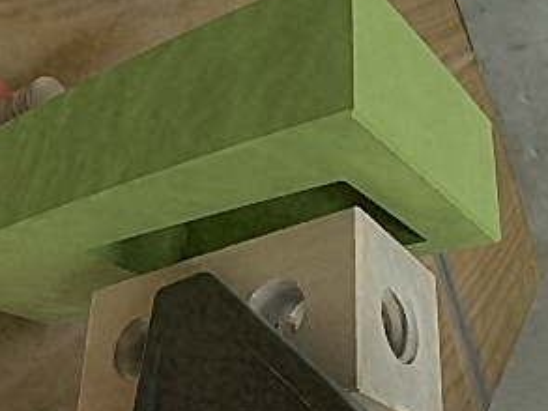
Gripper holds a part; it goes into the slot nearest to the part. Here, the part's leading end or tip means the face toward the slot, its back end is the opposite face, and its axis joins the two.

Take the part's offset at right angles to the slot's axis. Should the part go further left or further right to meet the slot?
left

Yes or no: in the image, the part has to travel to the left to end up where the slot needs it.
Yes

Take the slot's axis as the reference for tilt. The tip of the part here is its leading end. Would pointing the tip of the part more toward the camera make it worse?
No

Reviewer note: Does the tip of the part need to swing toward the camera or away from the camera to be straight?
The tip needs to swing 8° toward the camera.

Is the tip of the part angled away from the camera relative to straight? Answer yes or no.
yes
